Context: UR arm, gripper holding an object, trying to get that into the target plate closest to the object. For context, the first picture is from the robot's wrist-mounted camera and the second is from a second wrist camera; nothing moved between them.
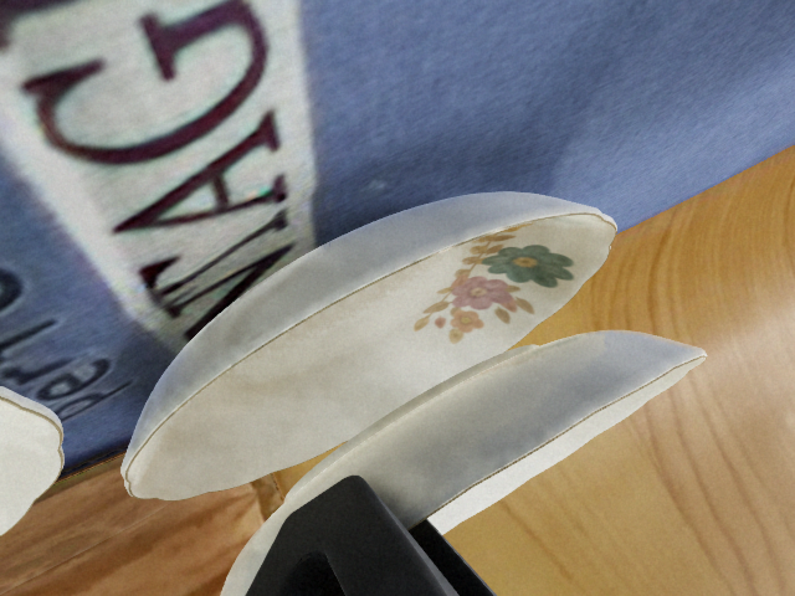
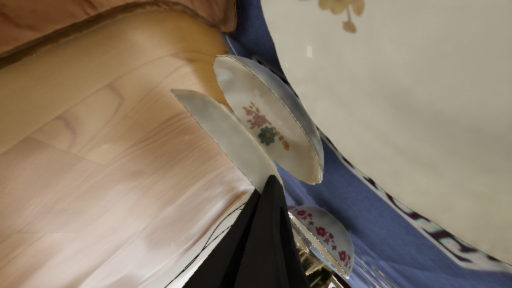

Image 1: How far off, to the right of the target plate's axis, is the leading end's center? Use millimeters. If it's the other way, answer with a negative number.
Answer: 0.2
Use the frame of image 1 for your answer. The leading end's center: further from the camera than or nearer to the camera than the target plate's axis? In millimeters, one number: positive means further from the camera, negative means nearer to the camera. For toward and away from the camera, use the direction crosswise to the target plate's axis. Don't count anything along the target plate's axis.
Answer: 0.7
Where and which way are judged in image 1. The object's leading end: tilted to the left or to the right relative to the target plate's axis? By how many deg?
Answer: 3° left
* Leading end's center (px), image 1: (415, 427)
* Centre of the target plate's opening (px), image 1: (383, 370)
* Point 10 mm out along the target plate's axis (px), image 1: (405, 410)
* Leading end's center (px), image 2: (247, 137)
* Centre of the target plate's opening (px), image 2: (262, 126)
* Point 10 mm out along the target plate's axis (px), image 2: (252, 134)
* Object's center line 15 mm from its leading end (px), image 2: (232, 150)
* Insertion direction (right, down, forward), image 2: [0.75, -0.63, 0.18]
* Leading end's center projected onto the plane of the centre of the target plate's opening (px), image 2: (262, 125)
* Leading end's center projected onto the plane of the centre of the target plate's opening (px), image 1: (384, 370)
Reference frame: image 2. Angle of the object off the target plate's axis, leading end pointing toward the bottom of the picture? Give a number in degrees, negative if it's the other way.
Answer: -1
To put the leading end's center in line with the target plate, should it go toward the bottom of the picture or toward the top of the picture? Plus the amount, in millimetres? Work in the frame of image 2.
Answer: 0.4 mm down
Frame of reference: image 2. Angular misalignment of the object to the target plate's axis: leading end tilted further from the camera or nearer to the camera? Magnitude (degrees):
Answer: 2° nearer
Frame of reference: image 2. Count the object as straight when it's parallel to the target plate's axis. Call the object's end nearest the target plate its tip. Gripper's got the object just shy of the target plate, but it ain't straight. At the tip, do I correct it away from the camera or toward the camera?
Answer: Away
